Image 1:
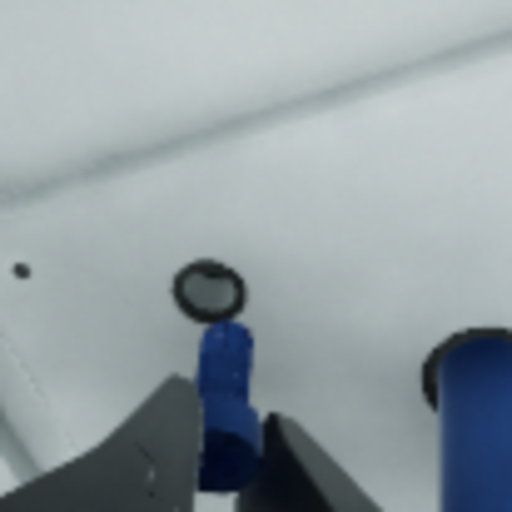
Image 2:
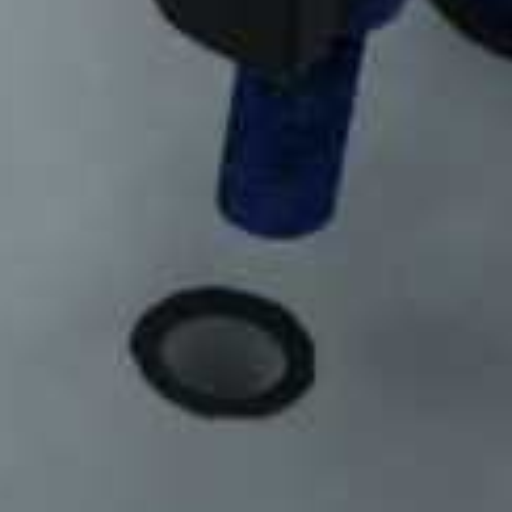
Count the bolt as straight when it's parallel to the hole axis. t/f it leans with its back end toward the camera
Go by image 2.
false
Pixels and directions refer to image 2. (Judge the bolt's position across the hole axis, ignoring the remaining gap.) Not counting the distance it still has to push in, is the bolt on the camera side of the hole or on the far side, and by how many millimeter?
On the far side, 4.3 mm.
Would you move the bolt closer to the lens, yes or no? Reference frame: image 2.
Yes
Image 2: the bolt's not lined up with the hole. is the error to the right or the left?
to the right
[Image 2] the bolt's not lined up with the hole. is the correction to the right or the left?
to the left
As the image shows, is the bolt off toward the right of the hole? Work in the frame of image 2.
Yes
